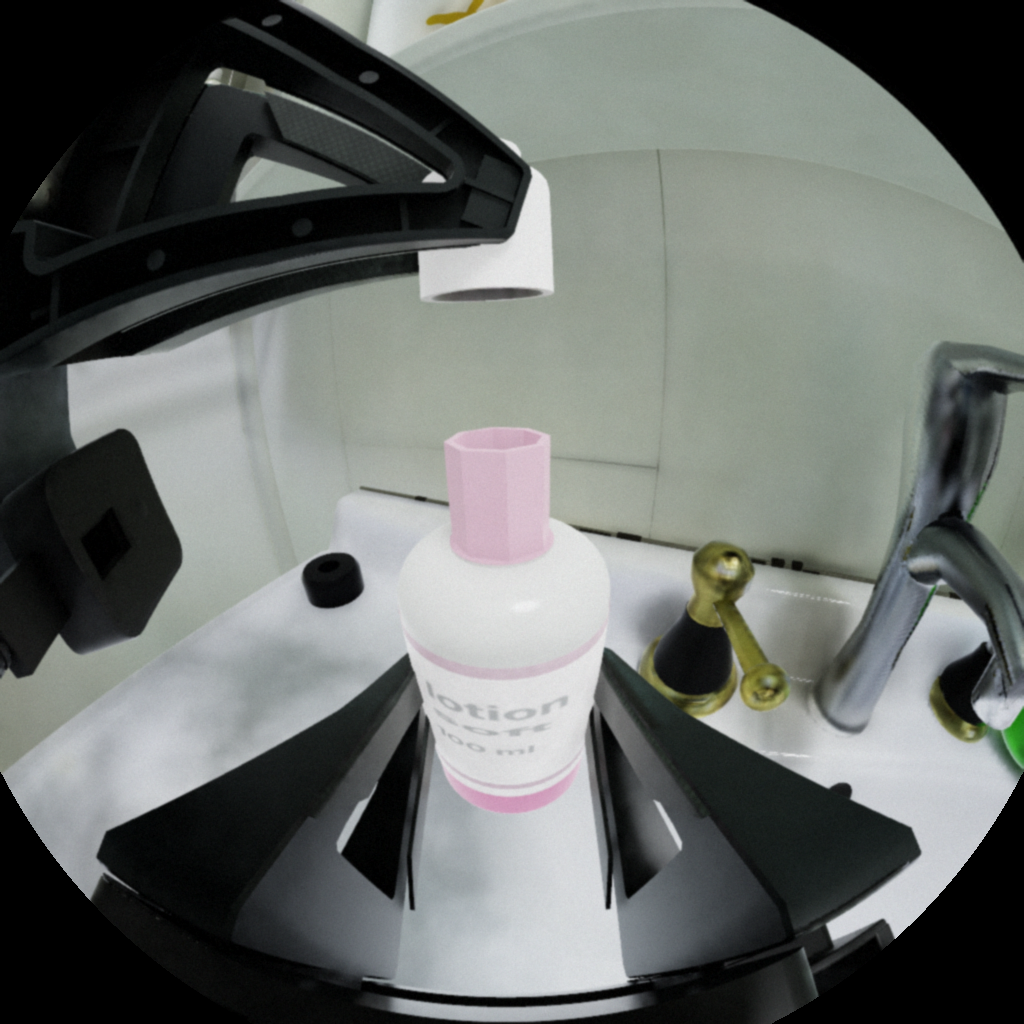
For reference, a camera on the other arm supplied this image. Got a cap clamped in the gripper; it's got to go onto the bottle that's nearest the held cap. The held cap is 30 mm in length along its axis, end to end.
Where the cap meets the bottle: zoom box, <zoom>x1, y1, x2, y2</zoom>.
<zoom>360, 240, 670, 550</zoom>
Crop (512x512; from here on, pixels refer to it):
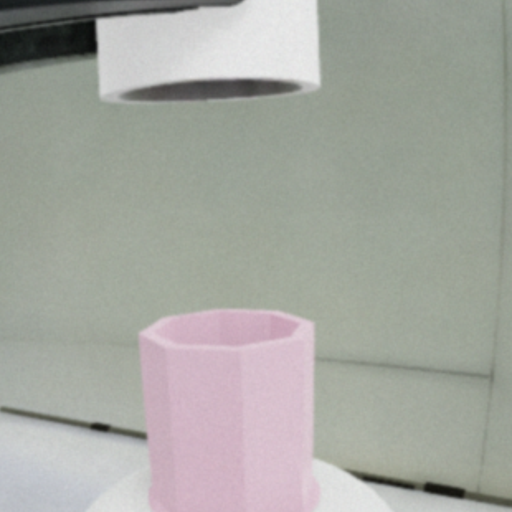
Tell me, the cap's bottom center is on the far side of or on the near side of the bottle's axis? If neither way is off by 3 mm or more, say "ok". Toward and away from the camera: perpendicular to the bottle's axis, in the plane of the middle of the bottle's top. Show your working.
Bottom at [209, 91], bottle at [226, 326]
Gap along the axis ≈ 25.3 mm
Pushed straight on, it lands at [218, 313]
Its miss has a component of 13.2 px to the far side
Scale that way ≈ 2.03 px/mm
Offset = 13.2 / 2.03 = 6.5 mm
=> far side
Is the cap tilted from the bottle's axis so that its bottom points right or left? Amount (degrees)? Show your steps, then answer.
Bottom at [209, 91]
10 mm back along its center line: [206, 5]
If it were straight, that would be at [207, 5]
The difference has a component of 1.0 px left
At about 9.32 px/mm, that's 1.0 / 9.32 = 0.1 mm
Its back end leans asin(0.1 / 10) = 1° that way, so its bottom points right
=> right, 1°
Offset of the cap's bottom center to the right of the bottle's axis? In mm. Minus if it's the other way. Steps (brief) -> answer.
Bottom at [209, 91], bottle at [226, 326]
Gap along the axis ≈ 25.3 mm
Pushed straight on, it lands at [218, 313]
Its miss has a component of 7.2 px left
Scale that way ≈ 9.13 px/mm
Offset = 7.2 / 9.13 = 0.8 mm
=> -0.8
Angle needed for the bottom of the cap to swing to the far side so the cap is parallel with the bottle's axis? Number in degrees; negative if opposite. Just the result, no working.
-1
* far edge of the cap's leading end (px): [210, 101]
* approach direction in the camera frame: [0.03, 0.91, 0.41]
